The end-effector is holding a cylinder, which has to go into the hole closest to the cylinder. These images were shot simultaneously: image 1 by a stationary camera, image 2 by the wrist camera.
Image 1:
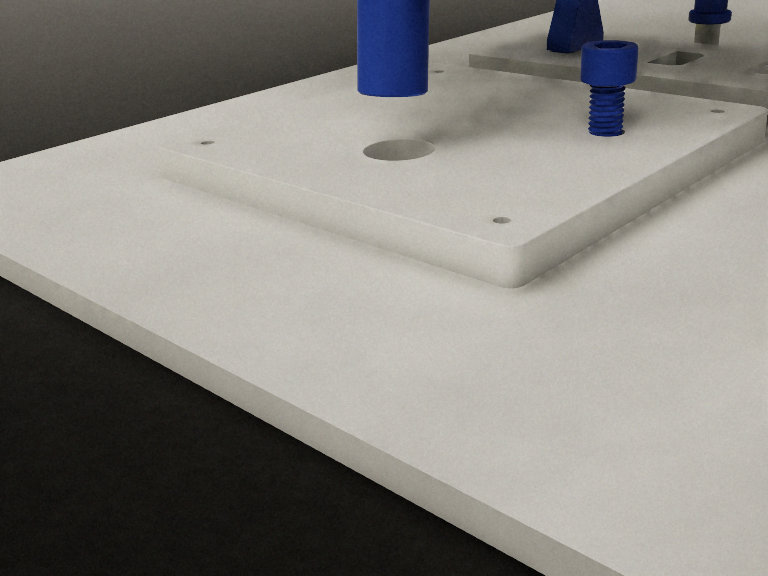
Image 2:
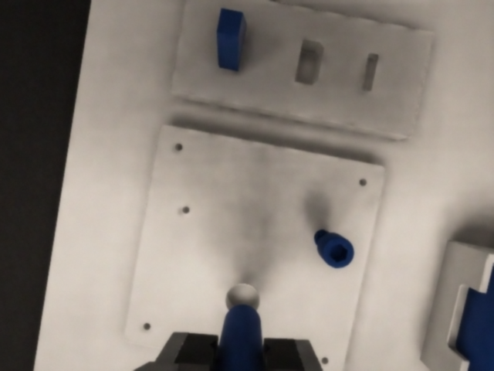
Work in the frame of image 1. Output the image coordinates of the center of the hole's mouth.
[399, 149]
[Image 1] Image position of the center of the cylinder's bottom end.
[392, 92]
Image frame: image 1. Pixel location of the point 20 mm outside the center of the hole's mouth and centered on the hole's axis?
[394, 62]
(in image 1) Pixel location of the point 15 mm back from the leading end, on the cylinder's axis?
[393, 23]
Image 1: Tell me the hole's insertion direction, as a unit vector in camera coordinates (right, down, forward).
[0.05, 0.90, 0.43]
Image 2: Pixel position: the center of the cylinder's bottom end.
[242, 322]
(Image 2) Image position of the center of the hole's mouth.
[242, 300]
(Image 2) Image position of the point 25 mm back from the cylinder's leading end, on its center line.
[239, 363]
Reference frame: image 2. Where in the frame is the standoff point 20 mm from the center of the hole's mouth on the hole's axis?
[241, 327]
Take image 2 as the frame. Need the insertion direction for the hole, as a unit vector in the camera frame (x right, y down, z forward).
[0.01, -0.04, 1.00]
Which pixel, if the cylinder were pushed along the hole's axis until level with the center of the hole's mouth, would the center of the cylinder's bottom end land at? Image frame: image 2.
[243, 304]
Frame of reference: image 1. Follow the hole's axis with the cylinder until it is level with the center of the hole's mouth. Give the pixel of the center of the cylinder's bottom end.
[395, 151]
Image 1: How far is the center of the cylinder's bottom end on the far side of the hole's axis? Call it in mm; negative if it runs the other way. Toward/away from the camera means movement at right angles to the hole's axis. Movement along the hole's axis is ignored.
-2.0
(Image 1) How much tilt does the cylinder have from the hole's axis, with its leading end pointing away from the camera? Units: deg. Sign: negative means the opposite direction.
-6
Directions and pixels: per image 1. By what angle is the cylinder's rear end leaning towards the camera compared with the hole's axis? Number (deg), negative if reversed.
-6
